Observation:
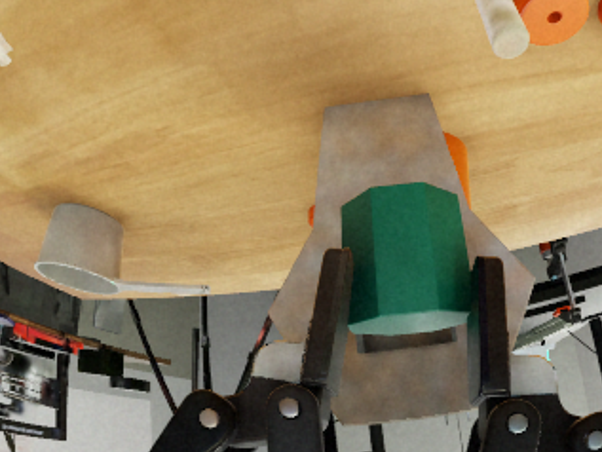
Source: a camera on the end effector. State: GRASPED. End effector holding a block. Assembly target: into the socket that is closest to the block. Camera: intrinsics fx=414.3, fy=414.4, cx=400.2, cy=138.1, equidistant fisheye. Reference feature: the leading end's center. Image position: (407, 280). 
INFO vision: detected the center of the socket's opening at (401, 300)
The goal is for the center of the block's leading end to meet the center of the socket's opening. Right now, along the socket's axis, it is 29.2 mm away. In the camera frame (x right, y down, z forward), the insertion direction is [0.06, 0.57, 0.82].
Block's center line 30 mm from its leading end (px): (403, 253)
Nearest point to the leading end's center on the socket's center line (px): (396, 282)
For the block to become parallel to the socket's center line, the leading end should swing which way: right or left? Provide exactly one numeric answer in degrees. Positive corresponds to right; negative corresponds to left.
-0.1
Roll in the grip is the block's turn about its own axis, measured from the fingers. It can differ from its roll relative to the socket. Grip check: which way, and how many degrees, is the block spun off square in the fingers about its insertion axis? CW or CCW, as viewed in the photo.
CCW 8.6°
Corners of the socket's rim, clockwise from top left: (349, 260), (441, 248), (457, 341), (357, 354)
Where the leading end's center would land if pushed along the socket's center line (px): (410, 298)
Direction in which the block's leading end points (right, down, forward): [0.06, 0.57, 0.82]
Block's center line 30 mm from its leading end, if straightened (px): (403, 253)
